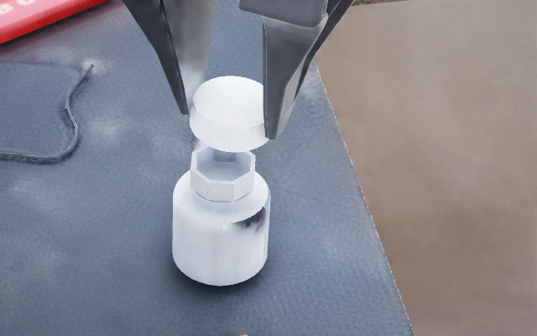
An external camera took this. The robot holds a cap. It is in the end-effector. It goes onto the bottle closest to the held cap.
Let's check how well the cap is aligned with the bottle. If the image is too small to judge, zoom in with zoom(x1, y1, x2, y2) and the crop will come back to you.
zoom(160, 50, 310, 200)
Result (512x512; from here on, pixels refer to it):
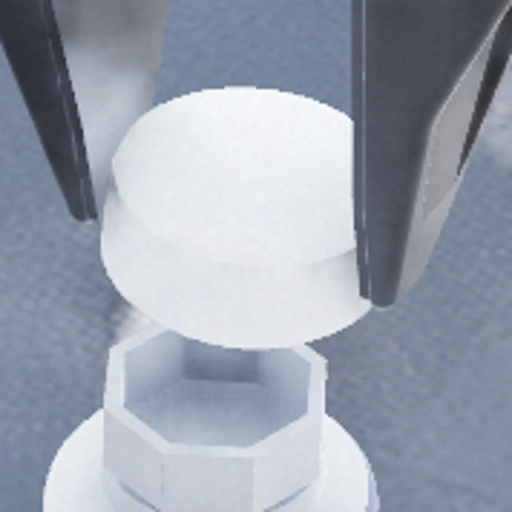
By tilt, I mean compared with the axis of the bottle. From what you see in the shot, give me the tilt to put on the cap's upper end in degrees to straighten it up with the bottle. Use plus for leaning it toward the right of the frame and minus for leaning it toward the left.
-4°
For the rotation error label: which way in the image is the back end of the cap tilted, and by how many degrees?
Right, 4°
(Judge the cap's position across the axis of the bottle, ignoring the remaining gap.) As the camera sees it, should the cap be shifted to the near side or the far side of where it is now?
the near side
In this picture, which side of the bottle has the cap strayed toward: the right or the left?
It has strayed toward the right.
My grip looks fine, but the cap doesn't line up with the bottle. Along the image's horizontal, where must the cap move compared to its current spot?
To the left of it.
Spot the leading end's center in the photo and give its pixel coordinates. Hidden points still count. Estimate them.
[244, 265]
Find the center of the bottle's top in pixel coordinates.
[214, 383]
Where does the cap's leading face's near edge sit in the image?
[242, 359]
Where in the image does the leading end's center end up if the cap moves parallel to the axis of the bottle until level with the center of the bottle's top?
[241, 351]
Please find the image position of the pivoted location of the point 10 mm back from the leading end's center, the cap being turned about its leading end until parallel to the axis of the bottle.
[246, 182]
